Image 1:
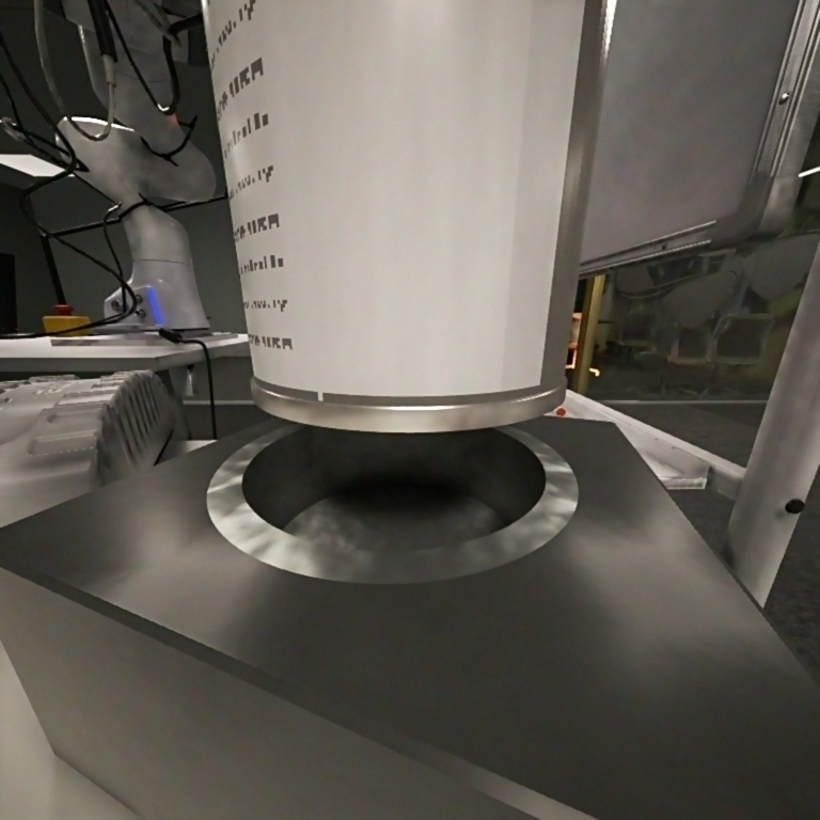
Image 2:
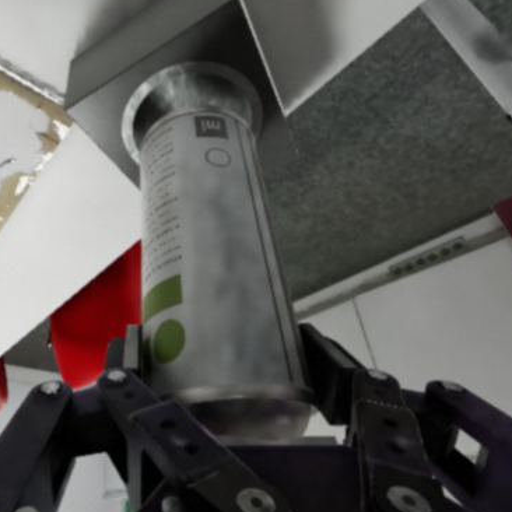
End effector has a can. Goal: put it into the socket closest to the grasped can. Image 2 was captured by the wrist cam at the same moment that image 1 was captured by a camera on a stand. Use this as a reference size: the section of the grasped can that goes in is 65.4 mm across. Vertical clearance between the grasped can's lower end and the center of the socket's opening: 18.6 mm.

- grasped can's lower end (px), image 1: [409, 382]
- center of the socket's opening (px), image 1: [396, 453]
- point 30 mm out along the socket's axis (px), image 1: [395, 331]
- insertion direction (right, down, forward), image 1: [0.00, 0.96, 0.28]
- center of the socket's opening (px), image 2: [191, 130]
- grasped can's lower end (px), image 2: [196, 156]
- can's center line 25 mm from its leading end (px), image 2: [200, 188]
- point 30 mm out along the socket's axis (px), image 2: [196, 166]
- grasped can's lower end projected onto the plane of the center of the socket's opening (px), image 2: [193, 134]
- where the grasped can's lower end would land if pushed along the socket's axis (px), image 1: [408, 456]

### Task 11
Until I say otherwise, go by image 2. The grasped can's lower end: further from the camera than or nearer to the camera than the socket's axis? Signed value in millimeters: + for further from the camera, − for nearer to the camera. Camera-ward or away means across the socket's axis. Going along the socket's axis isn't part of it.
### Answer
3

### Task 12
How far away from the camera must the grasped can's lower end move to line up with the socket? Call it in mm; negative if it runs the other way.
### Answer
-3

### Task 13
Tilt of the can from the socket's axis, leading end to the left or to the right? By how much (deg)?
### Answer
0°
